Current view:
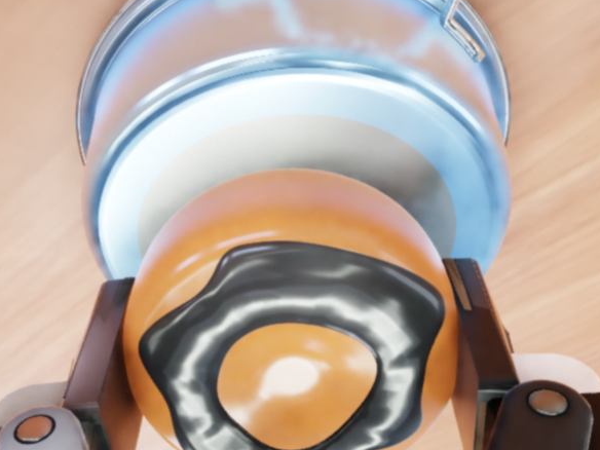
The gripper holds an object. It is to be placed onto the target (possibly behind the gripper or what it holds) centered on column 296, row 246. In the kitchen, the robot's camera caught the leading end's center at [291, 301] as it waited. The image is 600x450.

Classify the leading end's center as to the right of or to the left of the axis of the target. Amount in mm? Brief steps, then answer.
Leading end at [291, 301], target at [296, 246]
Gap along the axis ≈ 14.8 mm
Pushed straight on, it lands at [289, 247]
Its miss has a component of 7.0 px to the left
Scale that way ≈ 4.8 px/mm
Offset = 7.0 / 4.8 = 1.5 mm
Answer: Left, 1.5 mm

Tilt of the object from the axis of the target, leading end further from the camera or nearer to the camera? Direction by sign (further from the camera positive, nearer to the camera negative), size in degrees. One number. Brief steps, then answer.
If it were straight, the object would be seen about 50° from end-on
It's seen about 35° from end-on
Its tail end leans 50 - 35 = 15° nearer to the camera, so its leading end points further from the camera
Answer: 15
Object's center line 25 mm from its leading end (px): [291, 385]
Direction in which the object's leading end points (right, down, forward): [0.01, -0.59, 0.81]
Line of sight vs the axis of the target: 45°
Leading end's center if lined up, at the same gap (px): [298, 300]
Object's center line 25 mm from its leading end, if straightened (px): [294, 410]
